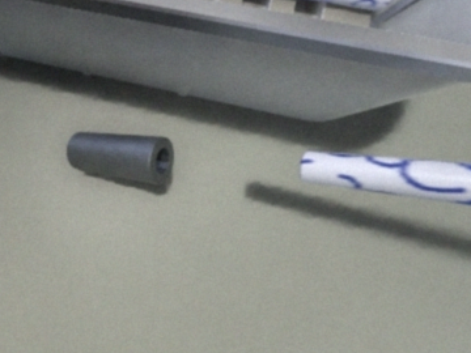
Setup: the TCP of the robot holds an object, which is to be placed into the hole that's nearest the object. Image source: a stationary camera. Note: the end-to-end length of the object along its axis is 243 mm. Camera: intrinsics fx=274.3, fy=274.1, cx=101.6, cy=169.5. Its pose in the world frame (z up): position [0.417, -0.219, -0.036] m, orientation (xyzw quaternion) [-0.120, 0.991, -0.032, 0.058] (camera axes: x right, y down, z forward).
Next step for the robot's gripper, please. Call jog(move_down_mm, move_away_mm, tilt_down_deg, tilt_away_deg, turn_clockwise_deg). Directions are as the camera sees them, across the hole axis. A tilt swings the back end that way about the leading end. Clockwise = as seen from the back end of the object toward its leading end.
jog(2.7, -4.9, 0, 0, 0)
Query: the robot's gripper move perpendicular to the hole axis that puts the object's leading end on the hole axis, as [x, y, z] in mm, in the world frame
[2.4, 3.5, 3.7]
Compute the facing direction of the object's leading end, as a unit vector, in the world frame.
[0.84, 0.01, -0.55]
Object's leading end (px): [300, 166]
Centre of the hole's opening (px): [162, 161]
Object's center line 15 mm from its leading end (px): [395, 176]
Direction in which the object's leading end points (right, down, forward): [-0.75, -0.14, 0.65]
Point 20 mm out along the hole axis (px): [235, 170]
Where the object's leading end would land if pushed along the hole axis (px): [171, 152]
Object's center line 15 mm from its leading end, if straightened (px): [395, 175]
